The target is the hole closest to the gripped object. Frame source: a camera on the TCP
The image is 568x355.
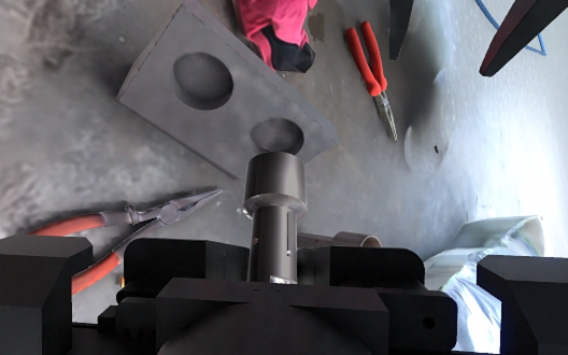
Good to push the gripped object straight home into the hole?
Not yet. Tilt the gripped object's back end 7.9 deg toward the camera, pivoting on its leading end. Shift the gripped object 0.6 mm left and 4.0 mm toward the camera. Then guide it straight in.

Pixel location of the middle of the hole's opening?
(275, 140)

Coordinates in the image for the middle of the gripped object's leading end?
(275, 169)

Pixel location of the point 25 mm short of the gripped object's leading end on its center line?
(274, 202)

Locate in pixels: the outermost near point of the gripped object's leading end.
(276, 150)

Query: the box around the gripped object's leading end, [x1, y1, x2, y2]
[246, 150, 305, 185]

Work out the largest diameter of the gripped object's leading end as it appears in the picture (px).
59 px

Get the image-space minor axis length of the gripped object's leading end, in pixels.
35 px

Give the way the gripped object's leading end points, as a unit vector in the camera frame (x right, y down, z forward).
[0.07, -0.79, 0.61]

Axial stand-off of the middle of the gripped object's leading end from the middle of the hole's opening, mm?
25.4 mm

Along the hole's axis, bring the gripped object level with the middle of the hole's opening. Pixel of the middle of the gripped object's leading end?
(276, 144)

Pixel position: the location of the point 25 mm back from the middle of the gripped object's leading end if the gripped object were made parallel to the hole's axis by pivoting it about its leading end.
(274, 199)
